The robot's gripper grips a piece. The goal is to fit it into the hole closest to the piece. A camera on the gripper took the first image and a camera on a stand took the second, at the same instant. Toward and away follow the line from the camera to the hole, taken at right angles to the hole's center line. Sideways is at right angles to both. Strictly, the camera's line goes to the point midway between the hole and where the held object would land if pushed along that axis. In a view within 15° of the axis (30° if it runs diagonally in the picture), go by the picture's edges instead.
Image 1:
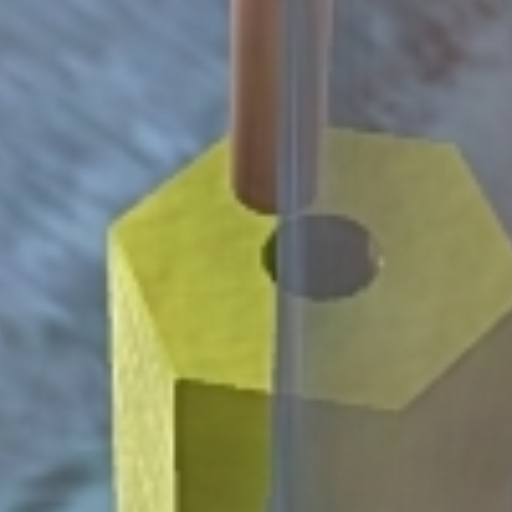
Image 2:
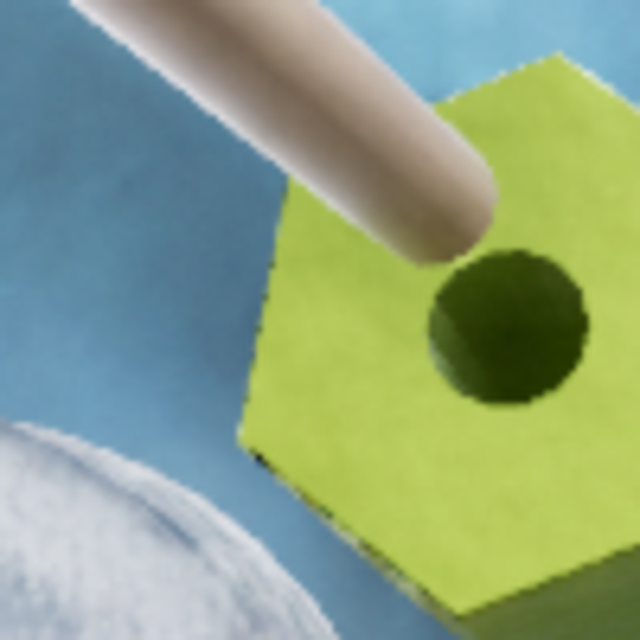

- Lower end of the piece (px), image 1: [276, 182]
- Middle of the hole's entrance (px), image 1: [322, 256]
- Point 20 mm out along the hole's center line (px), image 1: [330, 76]
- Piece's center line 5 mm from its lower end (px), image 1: [277, 146]
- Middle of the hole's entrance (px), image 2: [507, 328]
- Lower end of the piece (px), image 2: [439, 207]
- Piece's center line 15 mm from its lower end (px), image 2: [327, 111]
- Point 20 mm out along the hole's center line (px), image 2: [441, 214]
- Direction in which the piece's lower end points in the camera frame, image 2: [0.40, 0.20, 0.89]
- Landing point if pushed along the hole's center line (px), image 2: [474, 266]
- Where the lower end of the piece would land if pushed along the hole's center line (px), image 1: [273, 273]
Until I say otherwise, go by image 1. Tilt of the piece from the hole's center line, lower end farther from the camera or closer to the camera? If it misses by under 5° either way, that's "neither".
Farther
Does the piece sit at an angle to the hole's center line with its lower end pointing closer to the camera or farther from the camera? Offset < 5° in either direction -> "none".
Farther
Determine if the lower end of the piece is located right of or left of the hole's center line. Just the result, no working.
Left
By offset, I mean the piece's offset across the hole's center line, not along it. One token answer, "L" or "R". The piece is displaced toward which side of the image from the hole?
L
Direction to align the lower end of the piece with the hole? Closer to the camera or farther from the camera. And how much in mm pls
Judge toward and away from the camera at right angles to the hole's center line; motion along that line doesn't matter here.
Farther, 2.0 mm
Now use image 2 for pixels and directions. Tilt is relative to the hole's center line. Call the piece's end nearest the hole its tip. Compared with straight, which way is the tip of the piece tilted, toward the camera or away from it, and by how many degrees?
Toward the camera, 5°
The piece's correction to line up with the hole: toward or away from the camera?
Toward
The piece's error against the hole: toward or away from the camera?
Away
